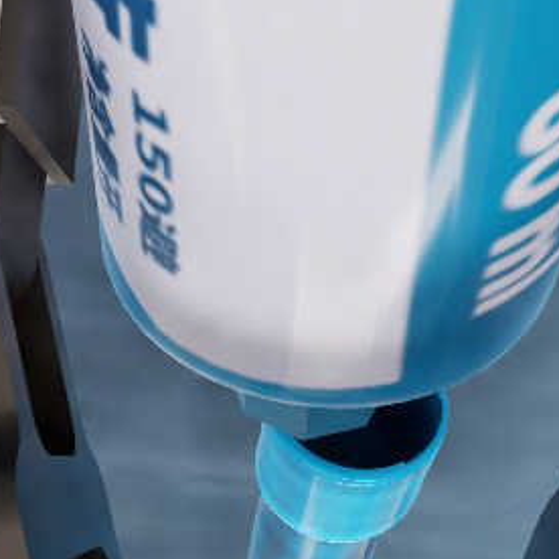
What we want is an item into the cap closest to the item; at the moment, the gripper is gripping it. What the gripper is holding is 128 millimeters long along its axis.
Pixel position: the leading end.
(308, 372)

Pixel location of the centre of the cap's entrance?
(357, 398)

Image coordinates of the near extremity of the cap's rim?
(340, 464)

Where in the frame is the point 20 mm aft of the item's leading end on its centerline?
(319, 255)

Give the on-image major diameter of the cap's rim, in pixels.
167

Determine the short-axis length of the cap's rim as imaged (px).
129

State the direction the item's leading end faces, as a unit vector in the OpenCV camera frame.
[0.06, 0.64, 0.76]

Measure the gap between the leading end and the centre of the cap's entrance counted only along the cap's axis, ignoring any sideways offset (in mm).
10

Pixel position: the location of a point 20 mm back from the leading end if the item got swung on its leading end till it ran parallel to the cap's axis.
(335, 256)

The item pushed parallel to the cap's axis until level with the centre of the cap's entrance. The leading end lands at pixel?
(297, 421)

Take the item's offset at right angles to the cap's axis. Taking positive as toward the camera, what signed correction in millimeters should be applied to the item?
-6 mm

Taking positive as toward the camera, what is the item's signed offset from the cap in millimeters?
+6 mm

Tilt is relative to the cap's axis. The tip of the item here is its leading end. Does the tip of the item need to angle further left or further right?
Further left

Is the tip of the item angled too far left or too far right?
Too far right
